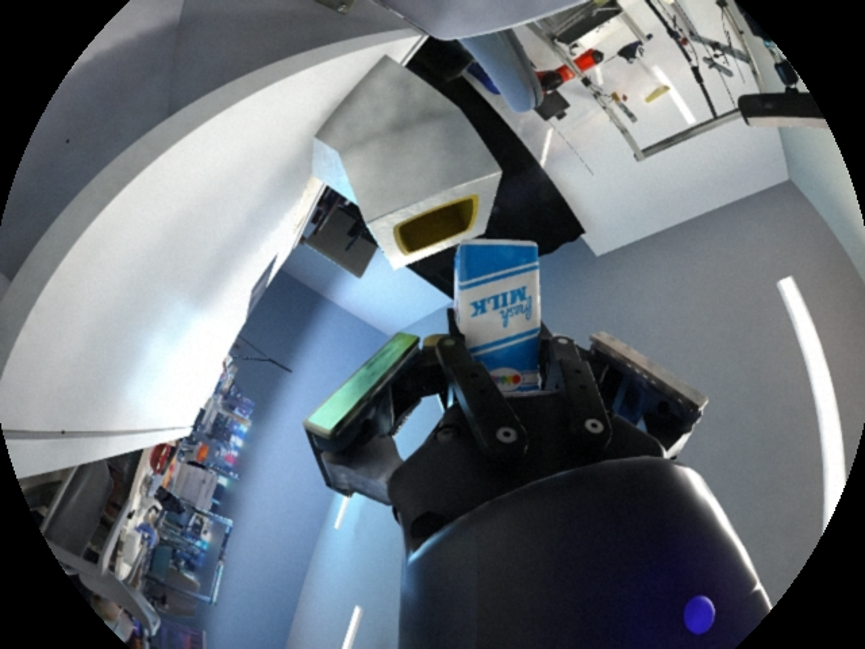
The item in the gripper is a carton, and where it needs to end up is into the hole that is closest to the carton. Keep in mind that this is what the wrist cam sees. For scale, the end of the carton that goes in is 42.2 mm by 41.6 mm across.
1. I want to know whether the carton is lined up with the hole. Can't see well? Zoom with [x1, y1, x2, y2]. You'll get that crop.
[340, 110, 630, 400]
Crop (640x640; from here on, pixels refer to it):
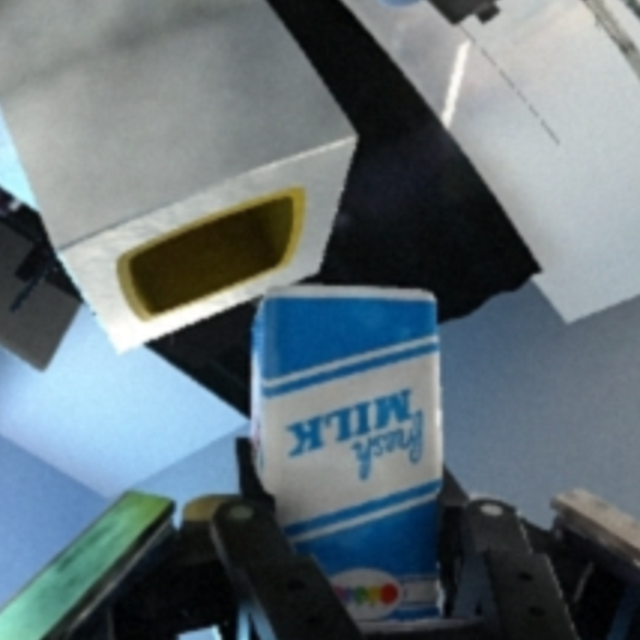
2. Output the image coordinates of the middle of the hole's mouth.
(214, 260)
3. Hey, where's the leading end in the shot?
(335, 307)
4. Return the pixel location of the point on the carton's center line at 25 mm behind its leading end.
(338, 408)
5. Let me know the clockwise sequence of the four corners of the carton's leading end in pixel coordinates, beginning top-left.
(264, 282), (436, 288), (389, 327), (251, 324)
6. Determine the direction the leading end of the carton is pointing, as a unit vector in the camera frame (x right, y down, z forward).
[0.00, -1.00, 0.01]
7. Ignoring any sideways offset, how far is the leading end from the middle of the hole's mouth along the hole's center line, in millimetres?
22.8 mm
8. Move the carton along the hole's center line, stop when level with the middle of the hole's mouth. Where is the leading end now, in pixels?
(295, 229)
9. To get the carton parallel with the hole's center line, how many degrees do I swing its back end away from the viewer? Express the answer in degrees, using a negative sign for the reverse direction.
0
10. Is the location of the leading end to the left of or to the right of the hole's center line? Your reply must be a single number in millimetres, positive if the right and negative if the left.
21.6
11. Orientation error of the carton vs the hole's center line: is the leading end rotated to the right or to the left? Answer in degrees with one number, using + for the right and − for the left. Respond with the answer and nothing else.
24
